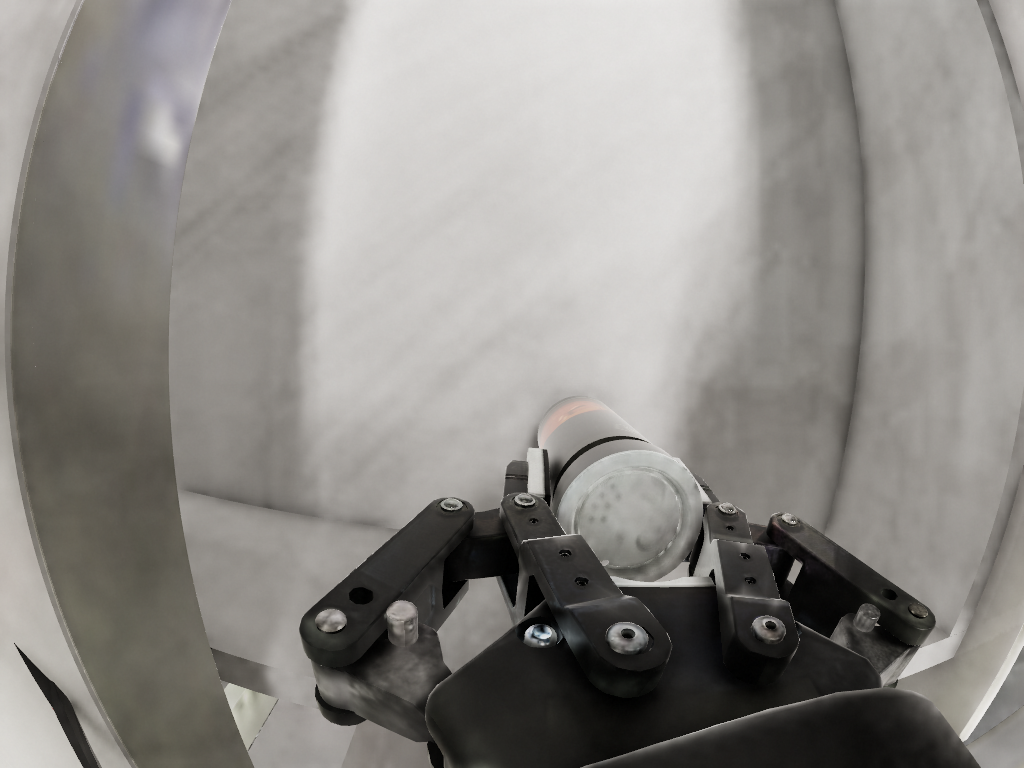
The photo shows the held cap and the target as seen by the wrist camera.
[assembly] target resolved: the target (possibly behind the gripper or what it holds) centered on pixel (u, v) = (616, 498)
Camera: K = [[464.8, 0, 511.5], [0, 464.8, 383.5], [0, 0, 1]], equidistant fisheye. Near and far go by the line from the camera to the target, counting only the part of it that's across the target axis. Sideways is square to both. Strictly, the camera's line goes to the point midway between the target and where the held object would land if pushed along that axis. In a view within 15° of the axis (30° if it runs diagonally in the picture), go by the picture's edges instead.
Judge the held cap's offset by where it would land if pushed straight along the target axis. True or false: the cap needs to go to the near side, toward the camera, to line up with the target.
False
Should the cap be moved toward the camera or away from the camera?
away from the camera
